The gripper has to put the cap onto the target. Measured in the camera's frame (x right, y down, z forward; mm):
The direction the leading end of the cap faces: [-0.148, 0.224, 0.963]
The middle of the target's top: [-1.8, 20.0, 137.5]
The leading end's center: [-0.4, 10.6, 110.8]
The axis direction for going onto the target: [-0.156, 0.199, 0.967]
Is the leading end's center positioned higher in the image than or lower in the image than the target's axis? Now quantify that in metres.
0.0039 m higher
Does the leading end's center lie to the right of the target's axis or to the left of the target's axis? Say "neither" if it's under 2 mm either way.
left
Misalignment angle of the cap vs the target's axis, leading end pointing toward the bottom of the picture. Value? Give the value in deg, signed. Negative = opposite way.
1
